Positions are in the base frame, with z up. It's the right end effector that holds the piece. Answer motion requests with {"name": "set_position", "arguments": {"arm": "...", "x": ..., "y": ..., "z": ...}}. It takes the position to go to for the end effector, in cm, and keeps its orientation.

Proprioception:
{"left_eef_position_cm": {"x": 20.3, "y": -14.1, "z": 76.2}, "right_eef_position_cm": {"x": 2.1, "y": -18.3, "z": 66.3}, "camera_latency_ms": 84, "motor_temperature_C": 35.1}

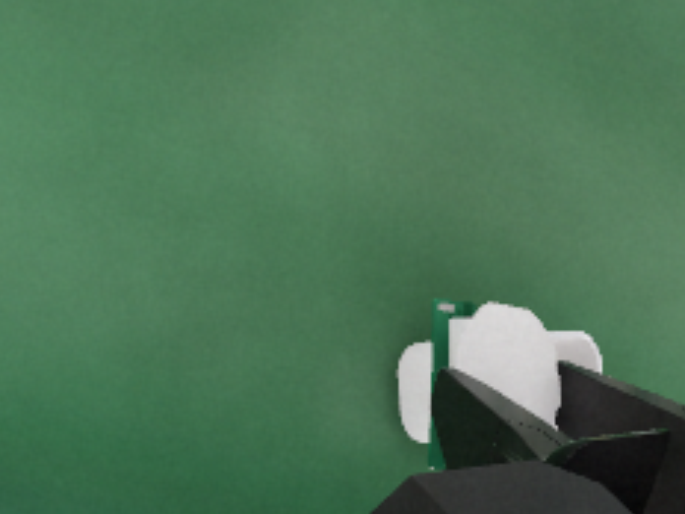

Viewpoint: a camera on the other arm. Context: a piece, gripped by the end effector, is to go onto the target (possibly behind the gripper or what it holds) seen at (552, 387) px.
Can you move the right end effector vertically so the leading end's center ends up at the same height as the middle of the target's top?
{"name": "set_position", "arguments": {"arm": "right", "x": 2.1, "y": -18.3, "z": 65.9}}
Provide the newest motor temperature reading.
35.1 C
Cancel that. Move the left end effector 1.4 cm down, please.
{"name": "set_position", "arguments": {"arm": "left", "x": 20.3, "y": -14.1, "z": 74.8}}
